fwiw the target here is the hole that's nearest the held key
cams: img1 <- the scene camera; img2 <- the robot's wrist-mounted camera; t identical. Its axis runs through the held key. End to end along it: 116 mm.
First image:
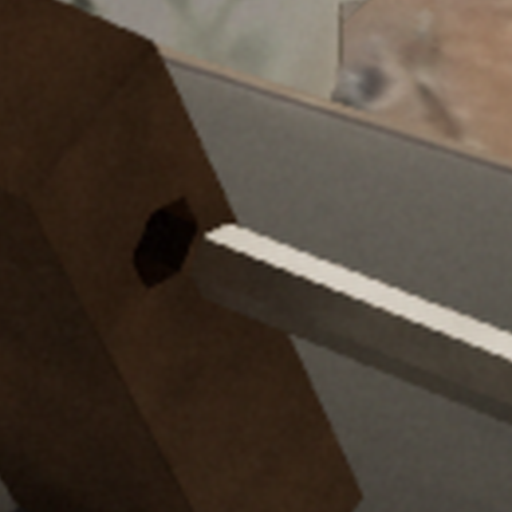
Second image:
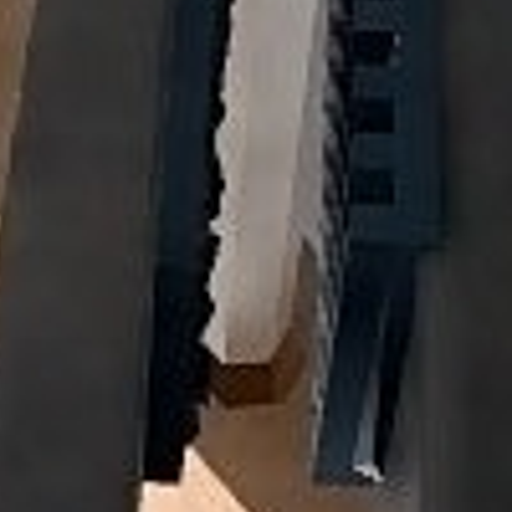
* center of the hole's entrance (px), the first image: [165, 242]
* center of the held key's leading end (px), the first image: [216, 261]
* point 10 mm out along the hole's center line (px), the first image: [248, 282]
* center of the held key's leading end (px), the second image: [242, 326]
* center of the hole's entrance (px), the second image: [249, 362]
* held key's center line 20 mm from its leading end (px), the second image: [255, 193]
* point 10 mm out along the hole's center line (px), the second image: [248, 293]
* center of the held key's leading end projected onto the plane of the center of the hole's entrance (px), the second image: [243, 365]
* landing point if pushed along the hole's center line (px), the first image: [169, 238]
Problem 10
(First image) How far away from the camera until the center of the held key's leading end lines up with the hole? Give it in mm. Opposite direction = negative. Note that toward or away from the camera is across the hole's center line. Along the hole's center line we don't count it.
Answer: 0
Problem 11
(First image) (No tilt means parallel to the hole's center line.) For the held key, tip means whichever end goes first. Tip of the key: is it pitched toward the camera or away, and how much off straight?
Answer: Away, 4.8°
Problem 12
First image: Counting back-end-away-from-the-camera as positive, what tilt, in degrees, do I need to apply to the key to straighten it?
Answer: 4.8 degrees
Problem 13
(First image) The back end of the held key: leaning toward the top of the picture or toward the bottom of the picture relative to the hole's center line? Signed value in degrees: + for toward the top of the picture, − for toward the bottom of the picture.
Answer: 2.4
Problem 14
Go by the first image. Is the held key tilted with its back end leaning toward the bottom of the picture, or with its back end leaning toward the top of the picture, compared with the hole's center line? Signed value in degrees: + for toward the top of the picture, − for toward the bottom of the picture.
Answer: 2.4
